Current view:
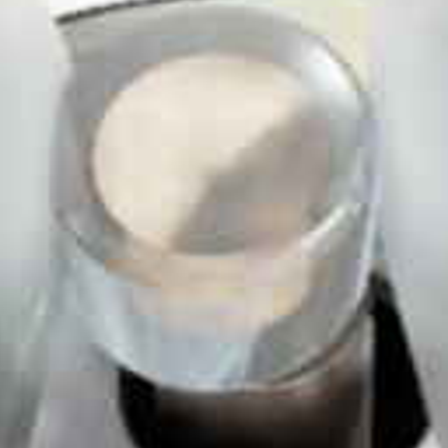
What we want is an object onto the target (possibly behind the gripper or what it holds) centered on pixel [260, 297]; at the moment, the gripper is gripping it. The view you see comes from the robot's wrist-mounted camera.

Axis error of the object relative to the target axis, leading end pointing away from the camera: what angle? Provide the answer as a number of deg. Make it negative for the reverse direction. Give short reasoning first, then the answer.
If it were straight, the object would be seen about 46° from end-on
It's seen about 29° from end-on
Its top leans 46 - 29 = 17° toward the camera, so its leading end points away from the camera
Final answer: 17
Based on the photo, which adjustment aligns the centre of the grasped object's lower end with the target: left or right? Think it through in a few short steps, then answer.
Leading end at [219, 245], target at [260, 297]
Gap along the axis ≈ 4.3 mm
Pushed straight on, it lands at [222, 284]
Its miss has a component of 36.7 px left
Scale that way ≈ 12.15 px/mm
Offset = 36.7 / 12.15 = 3.0 mm
Final answer: Right
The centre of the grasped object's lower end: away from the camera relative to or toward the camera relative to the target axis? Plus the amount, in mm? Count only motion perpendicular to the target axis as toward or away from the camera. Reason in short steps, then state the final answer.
Leading end at [219, 245], target at [260, 297]
Gap along the axis ≈ 4.3 mm
Pushed straight on, it lands at [222, 284]
Its miss has a component of 16.8 px away from the camera
Scale that way ≈ 8.98 px/mm
Offset = 16.8 / 8.98 = 1.9 mm
Final answer: Away, 1.9 mm
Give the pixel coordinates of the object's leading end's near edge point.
[227, 393]
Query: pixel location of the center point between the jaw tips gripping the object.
[209, 19]
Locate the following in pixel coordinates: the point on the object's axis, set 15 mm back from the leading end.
[212, 144]
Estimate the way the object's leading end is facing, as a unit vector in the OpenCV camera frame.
[-0.03, 0.68, 0.73]
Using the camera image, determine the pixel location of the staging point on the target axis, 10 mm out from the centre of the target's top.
[255, 205]
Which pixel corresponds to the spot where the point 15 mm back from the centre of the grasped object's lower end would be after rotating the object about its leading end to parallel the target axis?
[208, 98]
